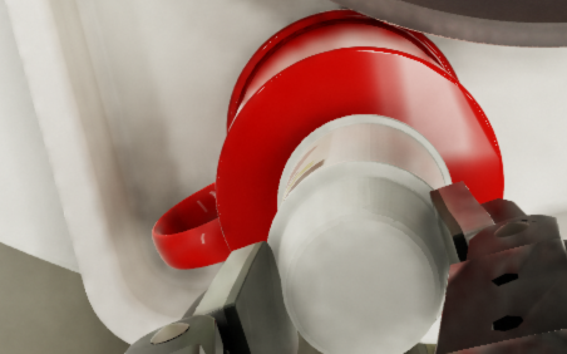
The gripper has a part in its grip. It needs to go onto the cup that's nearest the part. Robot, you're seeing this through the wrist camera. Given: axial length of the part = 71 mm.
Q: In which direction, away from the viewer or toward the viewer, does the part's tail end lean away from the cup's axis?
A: toward
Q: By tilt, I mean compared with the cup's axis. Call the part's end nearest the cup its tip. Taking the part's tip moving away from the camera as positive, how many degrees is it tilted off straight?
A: 7°
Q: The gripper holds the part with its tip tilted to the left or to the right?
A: The tip is tilted to the right.
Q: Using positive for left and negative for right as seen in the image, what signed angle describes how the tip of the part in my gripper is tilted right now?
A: -4°
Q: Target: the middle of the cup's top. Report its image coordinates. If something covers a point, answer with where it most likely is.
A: [362, 192]
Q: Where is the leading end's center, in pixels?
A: [365, 200]
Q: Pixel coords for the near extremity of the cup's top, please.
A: [326, 50]
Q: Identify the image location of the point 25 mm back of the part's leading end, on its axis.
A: [365, 224]
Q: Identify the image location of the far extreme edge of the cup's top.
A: [396, 322]
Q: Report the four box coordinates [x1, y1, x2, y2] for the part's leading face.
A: [278, 113, 453, 286]
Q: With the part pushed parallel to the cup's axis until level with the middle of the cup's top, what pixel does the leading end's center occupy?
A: [363, 191]
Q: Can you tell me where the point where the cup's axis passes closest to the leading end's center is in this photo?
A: [365, 201]
